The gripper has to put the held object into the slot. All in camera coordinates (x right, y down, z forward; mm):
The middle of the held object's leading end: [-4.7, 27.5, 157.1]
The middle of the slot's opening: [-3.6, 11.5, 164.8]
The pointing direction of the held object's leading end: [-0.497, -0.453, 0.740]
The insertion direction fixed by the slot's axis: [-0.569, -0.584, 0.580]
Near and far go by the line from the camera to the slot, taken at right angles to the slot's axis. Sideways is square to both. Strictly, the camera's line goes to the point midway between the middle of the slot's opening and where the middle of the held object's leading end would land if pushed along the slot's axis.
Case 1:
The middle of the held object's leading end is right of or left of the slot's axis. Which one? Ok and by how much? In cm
Left, 1.19 cm

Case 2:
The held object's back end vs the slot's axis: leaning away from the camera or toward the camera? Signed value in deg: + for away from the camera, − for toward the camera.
-13

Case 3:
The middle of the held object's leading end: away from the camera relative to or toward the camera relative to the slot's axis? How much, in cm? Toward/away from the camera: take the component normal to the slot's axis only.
Away, 0.14 cm
